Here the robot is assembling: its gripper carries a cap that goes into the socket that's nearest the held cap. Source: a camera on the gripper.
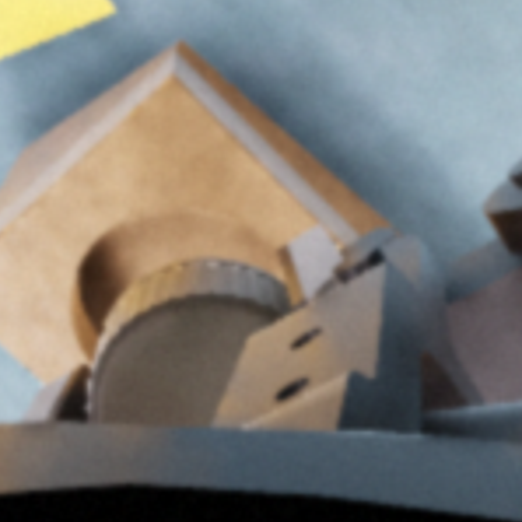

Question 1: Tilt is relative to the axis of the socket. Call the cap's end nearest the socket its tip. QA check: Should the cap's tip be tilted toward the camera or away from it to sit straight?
The tip should be tilted 9° toward the camera.
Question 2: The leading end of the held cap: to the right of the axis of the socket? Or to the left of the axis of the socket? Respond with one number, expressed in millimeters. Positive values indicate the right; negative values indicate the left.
+3.9
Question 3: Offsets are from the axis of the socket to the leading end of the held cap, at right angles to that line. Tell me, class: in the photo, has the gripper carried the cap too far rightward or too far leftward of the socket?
It has carried it too far rightward.
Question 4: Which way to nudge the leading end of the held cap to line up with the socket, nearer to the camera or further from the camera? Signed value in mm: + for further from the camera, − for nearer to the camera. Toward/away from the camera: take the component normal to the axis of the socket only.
+4.2
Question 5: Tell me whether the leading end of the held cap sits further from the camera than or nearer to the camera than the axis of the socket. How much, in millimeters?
nearer, 4.2 mm
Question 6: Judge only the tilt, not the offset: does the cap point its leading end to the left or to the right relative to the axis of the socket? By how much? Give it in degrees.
0°
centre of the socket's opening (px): [185, 314]
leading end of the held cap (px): [213, 367]
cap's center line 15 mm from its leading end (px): [215, 404]
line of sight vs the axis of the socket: 24°
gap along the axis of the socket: 27.3 mm
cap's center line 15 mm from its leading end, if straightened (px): [215, 422]
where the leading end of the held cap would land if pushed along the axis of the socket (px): [211, 289]
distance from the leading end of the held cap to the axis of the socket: 5.7 mm
